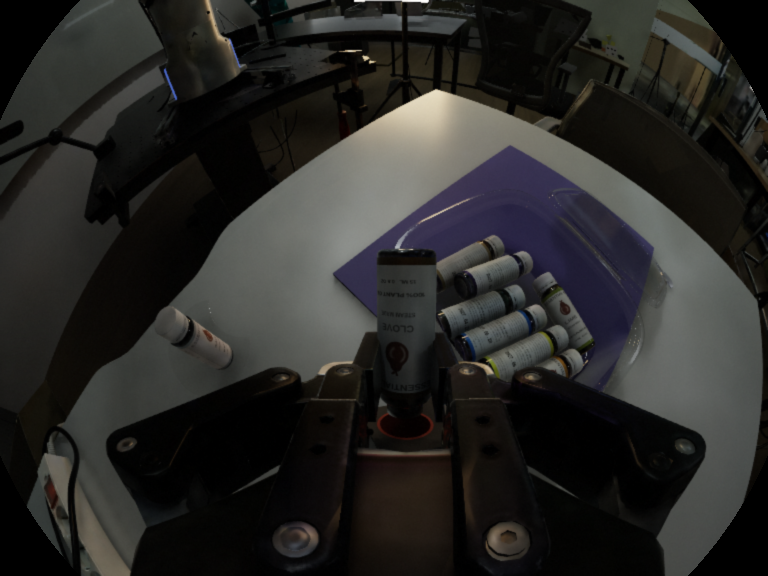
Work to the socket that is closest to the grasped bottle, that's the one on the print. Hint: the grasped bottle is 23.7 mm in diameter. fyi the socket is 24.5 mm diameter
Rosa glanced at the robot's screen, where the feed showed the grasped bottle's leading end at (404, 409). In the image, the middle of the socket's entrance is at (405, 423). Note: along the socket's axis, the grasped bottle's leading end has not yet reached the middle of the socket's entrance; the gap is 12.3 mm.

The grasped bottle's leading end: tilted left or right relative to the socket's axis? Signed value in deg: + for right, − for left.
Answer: +1

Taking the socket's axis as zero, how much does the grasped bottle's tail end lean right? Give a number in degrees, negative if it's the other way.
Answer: -1

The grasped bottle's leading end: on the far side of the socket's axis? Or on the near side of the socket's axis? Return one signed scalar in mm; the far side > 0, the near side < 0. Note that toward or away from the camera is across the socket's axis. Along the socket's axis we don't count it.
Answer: -7.4

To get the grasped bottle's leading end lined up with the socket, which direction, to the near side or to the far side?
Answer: Far side

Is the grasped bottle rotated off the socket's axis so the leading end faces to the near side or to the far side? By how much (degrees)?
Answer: Far side, 1 degree

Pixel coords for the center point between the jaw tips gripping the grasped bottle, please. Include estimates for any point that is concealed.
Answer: (405, 353)

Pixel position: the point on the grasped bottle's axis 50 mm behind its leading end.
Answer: (406, 299)

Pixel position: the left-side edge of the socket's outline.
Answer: (380, 422)

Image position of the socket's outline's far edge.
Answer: (405, 411)

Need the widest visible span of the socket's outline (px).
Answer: 50 px

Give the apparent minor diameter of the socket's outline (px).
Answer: 26 px

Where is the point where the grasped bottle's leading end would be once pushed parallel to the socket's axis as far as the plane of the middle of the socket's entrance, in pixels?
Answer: (403, 432)

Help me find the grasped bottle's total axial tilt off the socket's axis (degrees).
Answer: 1 degree
